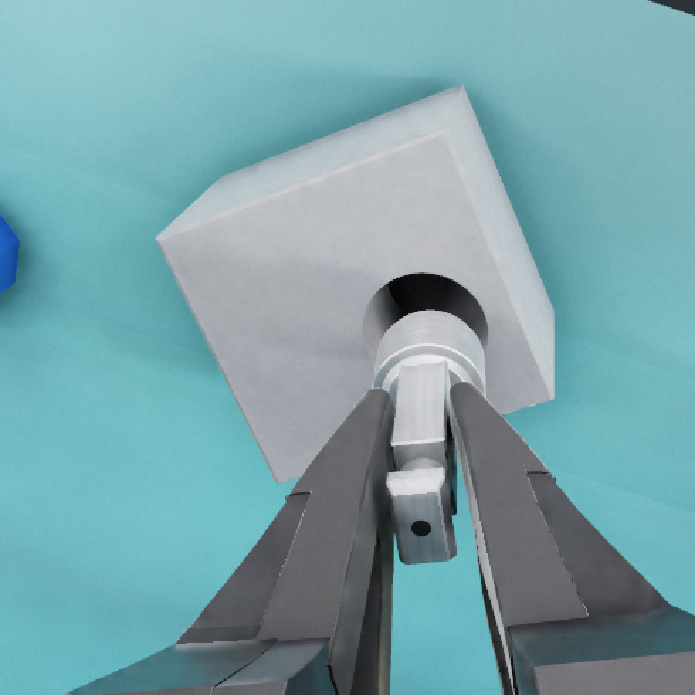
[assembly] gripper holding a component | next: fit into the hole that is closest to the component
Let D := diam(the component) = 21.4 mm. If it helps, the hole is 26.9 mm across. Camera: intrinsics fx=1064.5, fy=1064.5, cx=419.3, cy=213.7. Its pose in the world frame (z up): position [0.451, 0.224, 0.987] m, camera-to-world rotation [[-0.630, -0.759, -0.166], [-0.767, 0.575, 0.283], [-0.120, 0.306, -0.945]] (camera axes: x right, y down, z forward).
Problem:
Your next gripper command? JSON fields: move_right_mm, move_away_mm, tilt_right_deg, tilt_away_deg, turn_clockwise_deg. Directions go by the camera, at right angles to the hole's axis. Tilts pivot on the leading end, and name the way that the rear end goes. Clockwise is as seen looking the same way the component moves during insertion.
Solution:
{"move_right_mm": -2.3, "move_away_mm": 1.8, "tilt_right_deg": -5, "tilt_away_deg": -1, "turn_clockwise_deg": 0}

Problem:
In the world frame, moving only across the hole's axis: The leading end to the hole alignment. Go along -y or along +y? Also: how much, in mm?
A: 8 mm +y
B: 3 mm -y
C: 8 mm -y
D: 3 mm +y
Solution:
D

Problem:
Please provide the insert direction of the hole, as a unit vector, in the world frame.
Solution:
[0.00, 0.00, -1.00]

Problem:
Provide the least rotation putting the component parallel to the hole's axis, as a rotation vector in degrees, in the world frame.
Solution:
[-2, 5, 0]

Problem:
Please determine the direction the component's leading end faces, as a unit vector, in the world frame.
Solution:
[0.09, 0.04, -1.00]

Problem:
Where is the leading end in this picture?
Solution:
x=430, y=353

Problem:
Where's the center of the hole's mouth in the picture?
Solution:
x=425, y=332

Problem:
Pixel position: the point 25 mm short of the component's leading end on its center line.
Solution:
x=427, y=419

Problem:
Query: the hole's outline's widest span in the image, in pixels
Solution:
127

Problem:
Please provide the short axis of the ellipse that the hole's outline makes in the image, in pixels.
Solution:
115

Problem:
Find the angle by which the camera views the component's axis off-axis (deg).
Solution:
28

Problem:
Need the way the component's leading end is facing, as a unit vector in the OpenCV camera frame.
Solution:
[0.04, -0.35, 0.94]

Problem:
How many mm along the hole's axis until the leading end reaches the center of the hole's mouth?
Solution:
13 mm

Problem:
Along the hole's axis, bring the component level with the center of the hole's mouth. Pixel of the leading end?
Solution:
x=437, y=327

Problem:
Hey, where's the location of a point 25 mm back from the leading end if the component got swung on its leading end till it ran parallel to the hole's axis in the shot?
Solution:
x=415, y=413
